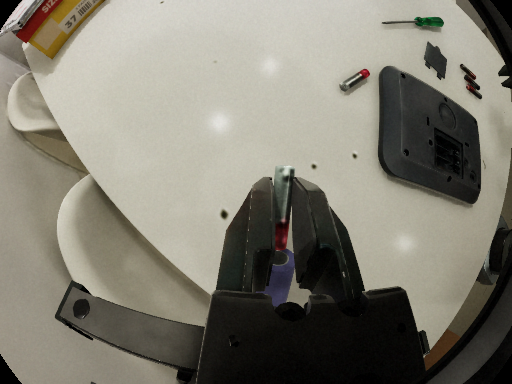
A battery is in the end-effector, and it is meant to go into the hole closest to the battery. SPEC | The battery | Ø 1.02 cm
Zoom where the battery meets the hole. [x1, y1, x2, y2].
[240, 180, 340, 280]
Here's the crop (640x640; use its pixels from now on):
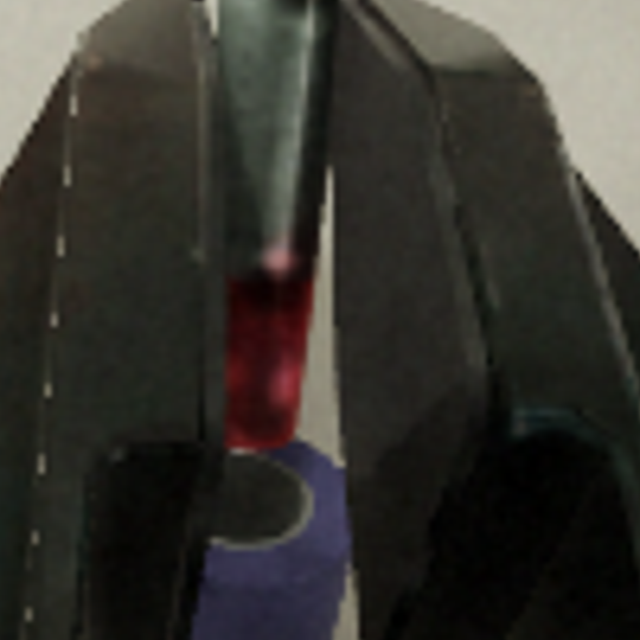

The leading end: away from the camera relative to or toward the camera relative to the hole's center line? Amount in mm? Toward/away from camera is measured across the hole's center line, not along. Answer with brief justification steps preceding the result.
Leading end at (233, 445), hole at (236, 496)
Gap along the axis ≈ 5.6 mm
Pushed straight in, it lands at (225, 496)
Its miss has a component of 1.3 px toward the camera
Scale that way ≈ 7.31 px/mm
Offset = 1.3 / 7.31 = 0.2 mm
Final answer: 0.2 mm toward

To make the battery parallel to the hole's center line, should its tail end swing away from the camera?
No
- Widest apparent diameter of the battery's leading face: 119 px
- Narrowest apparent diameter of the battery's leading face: 40 px
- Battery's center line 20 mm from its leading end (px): (260, 213)
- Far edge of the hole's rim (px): (243, 455)
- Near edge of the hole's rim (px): (229, 541)
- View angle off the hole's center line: 50°
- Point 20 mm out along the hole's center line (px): (266, 302)
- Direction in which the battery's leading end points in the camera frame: [-0.09, 0.99, 0.08]
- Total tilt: 18°
